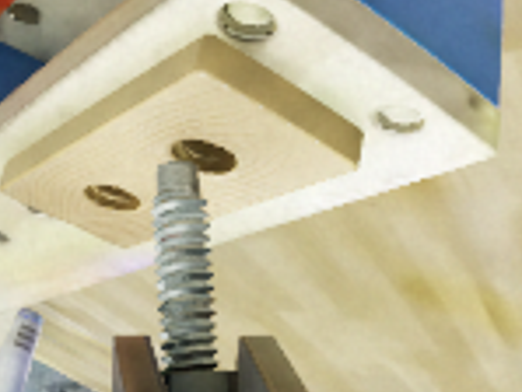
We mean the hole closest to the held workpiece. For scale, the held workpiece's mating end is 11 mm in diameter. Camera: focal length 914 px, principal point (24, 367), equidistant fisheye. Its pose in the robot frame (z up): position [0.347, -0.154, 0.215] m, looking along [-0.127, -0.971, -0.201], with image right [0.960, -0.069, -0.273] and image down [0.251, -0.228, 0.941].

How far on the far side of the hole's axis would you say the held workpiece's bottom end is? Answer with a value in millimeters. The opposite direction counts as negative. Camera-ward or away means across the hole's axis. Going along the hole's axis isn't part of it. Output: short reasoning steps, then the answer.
Leading end at (176, 165), hole at (204, 157)
Gap along the axis ≈ 3.8 mm
Pushed straight in, it lands at (180, 149)
Its miss has a component of 2.0 px nearer to the camera
Scale that way ≈ 2.26 px/mm
Offset = 2.0 / 2.26 = 0.9 mm
Final answer: -0.9
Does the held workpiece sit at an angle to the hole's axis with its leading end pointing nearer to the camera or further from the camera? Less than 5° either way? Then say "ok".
Nearer
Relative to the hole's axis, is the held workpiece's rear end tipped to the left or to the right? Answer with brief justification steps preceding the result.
Leading end at (176, 165)
30 mm back along its center line: (187, 314)
If it were straight, that would be at (141, 304)
The difference has a component of 47.5 px to the right
At about 5.25 px/mm, that's 47.5 / 5.25 = 9.0 mm
Its rear end leans asin(9.0 / 30) = 17° that way, so its leading end points to the left
Final answer: Right
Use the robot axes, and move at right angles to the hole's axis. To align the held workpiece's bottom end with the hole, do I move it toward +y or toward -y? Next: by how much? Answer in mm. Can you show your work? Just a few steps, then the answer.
Move to the right ≈ 5.0 mm, along [1.00, -0.01, 0.00]
Move further from the camera ≈ 0.9 mm, along [-0.01, -1.00, 0.00]
y: 5.0 × -0.01 + 0.9 × -1.0 = -1.0 mm
Final answer: 1.0 mm -y
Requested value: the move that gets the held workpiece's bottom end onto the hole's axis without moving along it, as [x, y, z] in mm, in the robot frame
[5.0, -0.9, 0.0]
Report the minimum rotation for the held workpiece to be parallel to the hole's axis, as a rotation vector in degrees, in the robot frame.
[-8, -18, 0]
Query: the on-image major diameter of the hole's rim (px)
67
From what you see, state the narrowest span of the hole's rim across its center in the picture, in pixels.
30
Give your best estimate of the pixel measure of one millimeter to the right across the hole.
5.0
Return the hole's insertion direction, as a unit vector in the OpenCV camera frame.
[0.27, -0.94, 0.20]
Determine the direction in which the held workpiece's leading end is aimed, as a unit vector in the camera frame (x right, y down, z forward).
[-0.04, -0.99, 0.10]
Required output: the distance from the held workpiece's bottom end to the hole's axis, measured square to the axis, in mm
5.1
